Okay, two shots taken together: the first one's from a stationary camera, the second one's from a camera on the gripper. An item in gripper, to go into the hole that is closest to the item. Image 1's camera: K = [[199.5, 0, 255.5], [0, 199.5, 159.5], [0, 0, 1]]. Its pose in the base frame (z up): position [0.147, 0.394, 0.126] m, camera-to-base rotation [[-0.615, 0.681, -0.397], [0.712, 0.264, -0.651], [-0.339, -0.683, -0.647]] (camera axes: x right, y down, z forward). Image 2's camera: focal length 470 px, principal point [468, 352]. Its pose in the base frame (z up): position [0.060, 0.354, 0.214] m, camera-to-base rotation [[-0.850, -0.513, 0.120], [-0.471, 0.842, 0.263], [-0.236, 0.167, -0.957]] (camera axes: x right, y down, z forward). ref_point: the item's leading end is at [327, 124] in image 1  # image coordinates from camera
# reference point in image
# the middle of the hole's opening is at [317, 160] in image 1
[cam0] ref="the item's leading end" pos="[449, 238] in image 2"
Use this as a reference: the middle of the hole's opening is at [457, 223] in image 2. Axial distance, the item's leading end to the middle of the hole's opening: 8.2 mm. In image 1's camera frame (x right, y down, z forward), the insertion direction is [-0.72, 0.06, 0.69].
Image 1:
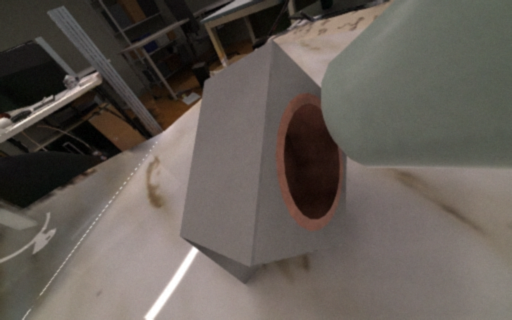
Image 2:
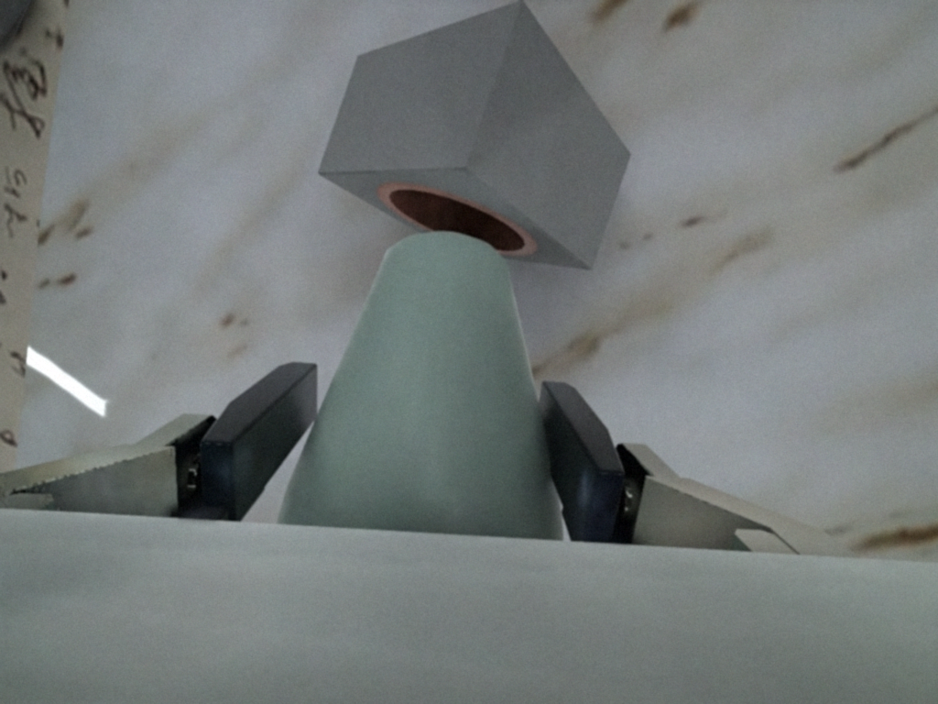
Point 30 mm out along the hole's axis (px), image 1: [416, 155]
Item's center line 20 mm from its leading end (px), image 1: [398, 96]
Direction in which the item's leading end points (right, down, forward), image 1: [-0.77, 0.29, 0.56]
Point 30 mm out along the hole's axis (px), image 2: [426, 314]
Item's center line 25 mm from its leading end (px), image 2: [441, 325]
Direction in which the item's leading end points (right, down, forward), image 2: [0.09, -0.99, 0.12]
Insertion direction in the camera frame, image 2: [0.32, -0.95, 0.01]
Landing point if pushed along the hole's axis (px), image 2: [459, 210]
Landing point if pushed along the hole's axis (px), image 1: [305, 128]
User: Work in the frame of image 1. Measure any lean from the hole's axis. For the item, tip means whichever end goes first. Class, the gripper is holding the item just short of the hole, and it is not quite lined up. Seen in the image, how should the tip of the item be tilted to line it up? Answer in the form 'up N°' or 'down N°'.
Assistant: up 12°
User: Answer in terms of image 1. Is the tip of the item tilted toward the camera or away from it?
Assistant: toward
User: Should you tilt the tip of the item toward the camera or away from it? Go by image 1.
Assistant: away
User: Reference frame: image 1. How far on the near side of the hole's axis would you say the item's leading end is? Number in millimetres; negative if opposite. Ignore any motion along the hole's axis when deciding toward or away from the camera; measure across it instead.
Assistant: 6.2
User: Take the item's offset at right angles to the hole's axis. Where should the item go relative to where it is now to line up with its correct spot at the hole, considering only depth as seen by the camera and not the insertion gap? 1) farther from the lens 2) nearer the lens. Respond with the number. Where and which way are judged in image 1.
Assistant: 1
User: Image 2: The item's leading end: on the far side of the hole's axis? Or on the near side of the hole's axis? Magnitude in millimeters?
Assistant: Near side, 14.0 mm
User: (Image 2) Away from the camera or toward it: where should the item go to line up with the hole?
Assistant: Away from it
